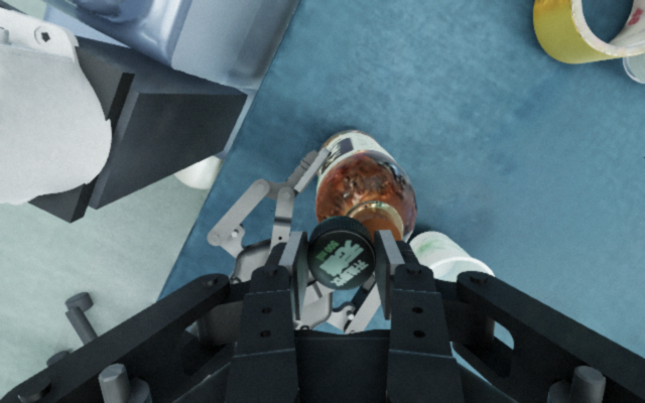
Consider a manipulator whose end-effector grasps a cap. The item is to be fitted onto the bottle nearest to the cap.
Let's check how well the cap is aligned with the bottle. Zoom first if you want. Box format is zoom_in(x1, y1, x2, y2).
zoom_in(230, 130, 460, 360)
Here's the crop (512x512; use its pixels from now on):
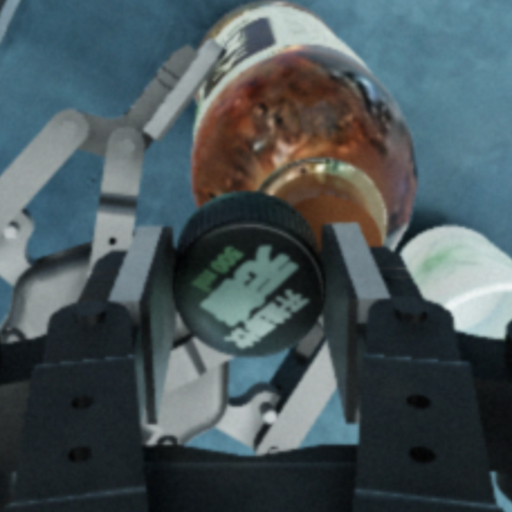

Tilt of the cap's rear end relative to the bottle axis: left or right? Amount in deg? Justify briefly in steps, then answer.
Leading end at (247, 258)
10 mm back along its center line: (247, 278)
If it were straight, that would be at (247, 278)
The difference has a component of 0.0 px left
At about 4.94 px/mm, that's 0.0 / 4.94 = 0.0 mm
Its rear end leans asin(0.0 / 10) = 0° that way
So: 0°

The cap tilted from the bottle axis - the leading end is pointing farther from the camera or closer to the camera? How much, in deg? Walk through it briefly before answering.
Leading end at (247, 258)
10 mm back along its center line: (247, 278)
If it were straight, that would be at (247, 278)
The difference has a component of 0.2 px farther from the camera
At about 4.53 px/mm, that's 0.2 / 4.53 = 0.0 mm
Its rear end leans asin(0.0 / 10) = 0° that way
So: 0°
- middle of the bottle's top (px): (324, 250)
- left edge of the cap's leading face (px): (176, 266)
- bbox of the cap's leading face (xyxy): [175, 190, 318, 321]
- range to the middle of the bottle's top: 17.2 cm
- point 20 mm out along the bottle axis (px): (334, 291)
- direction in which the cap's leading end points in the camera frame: [0.05, -0.29, 0.96]
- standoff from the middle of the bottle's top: 3.7 mm
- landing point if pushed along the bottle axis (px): (247, 251)
